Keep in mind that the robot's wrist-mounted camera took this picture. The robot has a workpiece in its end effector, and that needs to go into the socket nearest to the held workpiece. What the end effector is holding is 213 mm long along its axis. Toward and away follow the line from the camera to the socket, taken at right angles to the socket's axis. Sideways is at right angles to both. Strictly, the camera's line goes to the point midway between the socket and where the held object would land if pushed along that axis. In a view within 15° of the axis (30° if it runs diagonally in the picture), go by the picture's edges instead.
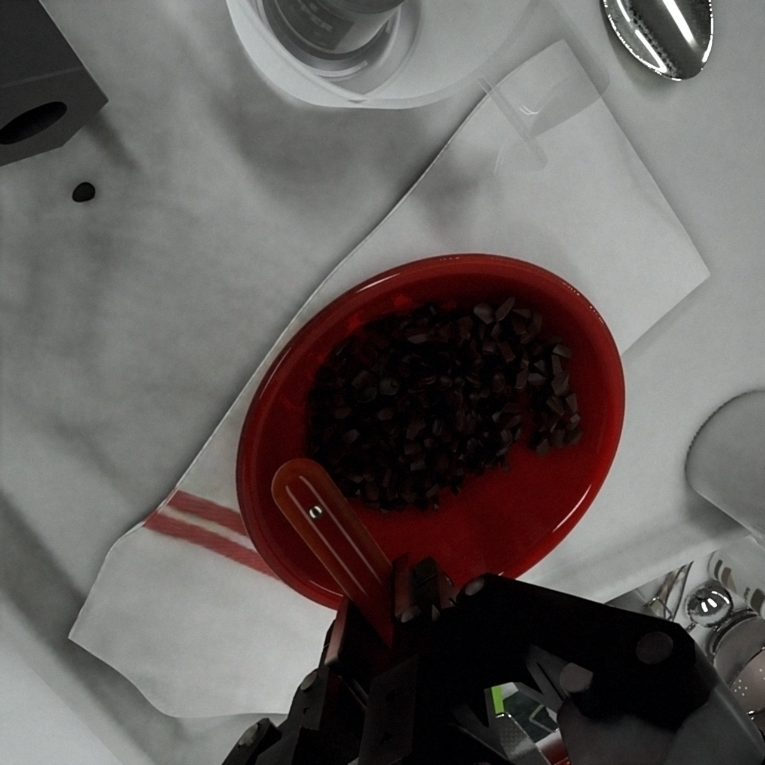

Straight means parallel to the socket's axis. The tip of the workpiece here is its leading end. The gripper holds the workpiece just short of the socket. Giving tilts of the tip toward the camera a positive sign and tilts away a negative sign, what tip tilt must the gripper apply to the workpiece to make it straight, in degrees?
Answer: +11°
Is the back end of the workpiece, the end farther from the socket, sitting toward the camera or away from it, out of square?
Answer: Toward the camera
